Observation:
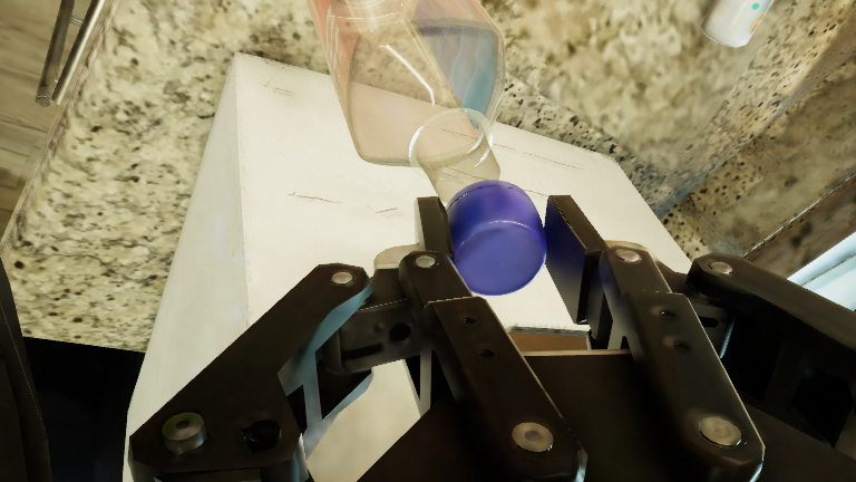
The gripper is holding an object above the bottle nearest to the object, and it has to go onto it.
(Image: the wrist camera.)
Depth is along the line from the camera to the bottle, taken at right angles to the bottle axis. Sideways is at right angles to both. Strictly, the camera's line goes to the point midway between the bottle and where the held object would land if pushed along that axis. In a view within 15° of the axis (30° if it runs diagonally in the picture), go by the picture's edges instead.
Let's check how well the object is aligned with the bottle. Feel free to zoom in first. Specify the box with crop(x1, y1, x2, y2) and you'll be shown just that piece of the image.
crop(390, 100, 580, 290)
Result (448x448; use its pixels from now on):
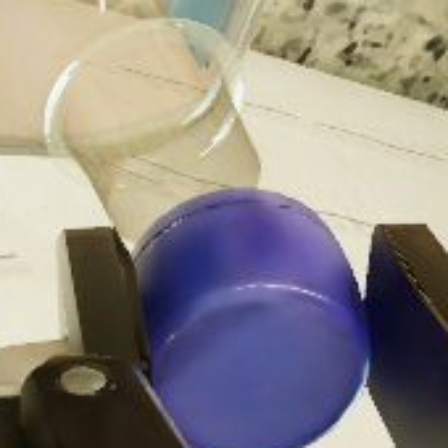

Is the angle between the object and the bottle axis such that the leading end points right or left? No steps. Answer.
right

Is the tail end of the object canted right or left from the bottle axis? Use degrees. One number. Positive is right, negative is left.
-8

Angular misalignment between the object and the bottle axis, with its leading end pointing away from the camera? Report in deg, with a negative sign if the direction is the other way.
16

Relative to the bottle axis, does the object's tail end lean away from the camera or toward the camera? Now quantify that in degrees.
16 deg toward

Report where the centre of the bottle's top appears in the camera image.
[185, 190]

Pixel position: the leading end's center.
[231, 279]

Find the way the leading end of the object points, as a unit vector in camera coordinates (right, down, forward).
[-0.06, -0.60, 0.80]

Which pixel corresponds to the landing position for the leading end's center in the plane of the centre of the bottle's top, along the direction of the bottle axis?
[186, 190]

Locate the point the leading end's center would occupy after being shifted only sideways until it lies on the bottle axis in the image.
[230, 279]
